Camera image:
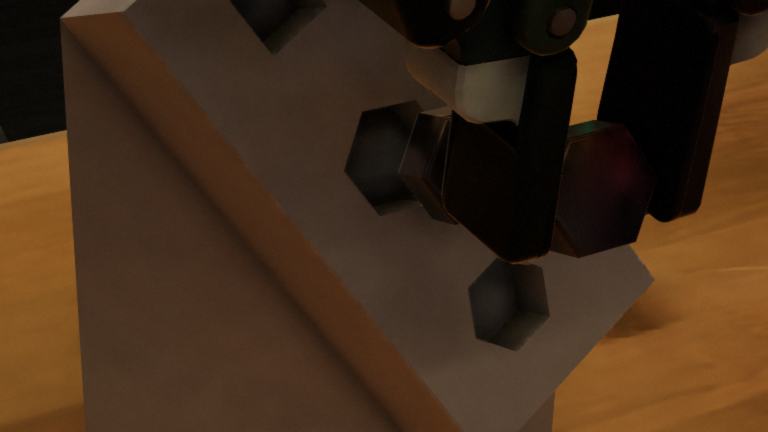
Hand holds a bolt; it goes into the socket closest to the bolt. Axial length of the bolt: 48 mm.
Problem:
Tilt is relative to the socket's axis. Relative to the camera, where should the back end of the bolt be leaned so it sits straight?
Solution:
Toward the camera
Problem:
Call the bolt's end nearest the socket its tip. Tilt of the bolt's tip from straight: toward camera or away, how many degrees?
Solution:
Toward, 2°
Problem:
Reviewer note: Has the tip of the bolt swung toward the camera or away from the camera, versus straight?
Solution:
The tip has swung 2° toward the camera.
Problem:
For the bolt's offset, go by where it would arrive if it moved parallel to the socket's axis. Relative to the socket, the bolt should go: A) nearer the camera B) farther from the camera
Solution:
A
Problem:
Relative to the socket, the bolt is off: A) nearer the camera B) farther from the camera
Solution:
B
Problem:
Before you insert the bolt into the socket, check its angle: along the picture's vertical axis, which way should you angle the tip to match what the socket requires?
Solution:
Down
